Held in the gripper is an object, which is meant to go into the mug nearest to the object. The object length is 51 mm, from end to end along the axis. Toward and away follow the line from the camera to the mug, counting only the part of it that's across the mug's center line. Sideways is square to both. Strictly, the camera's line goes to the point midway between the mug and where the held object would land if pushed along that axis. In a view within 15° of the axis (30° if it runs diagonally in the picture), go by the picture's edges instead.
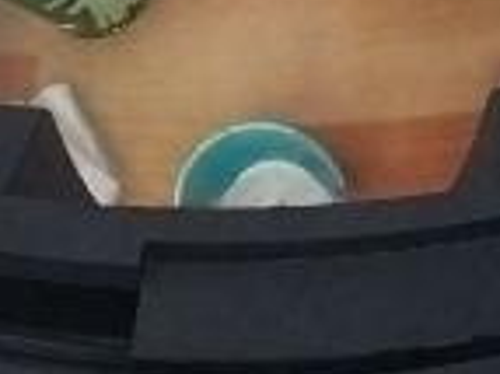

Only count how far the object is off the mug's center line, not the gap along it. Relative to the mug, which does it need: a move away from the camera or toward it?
away

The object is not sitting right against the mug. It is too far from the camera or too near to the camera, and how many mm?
Too near to the camera, by 7.7 mm.

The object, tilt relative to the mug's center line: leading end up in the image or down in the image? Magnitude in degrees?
Can't tell exactly from this view: probably between 20° up and 11° down. I'd look again from closer, or from another side.

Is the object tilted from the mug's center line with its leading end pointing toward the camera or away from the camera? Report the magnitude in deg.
Unclear from this view: somewhere between 3° away and 34° away. A closer look or another angle would help.

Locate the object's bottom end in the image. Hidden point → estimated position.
(275, 204)

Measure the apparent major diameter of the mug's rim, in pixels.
164 px

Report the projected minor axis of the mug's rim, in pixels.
159 px

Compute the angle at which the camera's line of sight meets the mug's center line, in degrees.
17°

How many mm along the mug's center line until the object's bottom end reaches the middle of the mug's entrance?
Unclear at this size: roughly 0 to 21 mm. A closer look would settle it.

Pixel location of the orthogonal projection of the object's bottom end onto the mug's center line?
(252, 208)

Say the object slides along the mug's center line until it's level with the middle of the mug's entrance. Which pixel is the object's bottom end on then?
(280, 203)
